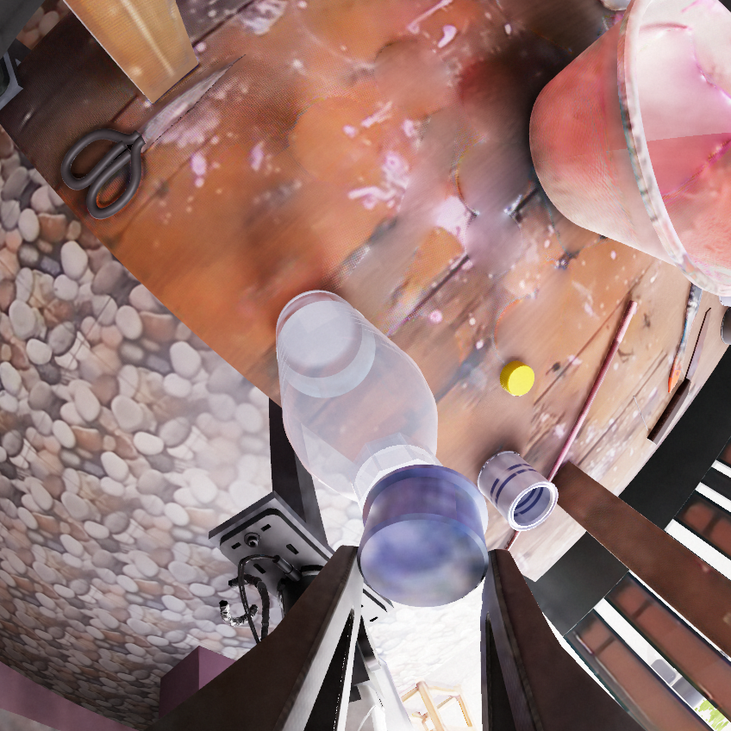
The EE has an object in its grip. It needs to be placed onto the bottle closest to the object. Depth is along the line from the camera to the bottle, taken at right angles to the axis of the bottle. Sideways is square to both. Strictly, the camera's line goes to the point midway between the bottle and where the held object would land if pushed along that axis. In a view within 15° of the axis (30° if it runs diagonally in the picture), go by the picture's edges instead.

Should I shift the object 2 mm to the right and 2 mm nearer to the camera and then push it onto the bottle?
No. That move goes the wrong way. Tilt the object's tail end 19° to the right and 12° further from the camera, pivoting on its leading end. Move the object 2 mm to the left and 2 mm nearer to the camera. Then slide it straight on.
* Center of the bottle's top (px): [407, 501]
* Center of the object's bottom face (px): [425, 517]
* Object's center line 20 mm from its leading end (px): [422, 567]
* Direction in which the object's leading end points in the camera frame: [0.03, -0.23, 0.97]
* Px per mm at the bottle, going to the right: 3.6
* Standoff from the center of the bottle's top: 7 mm
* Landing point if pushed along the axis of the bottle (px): [415, 502]
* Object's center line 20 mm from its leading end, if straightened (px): [455, 566]
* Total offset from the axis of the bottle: 2 mm
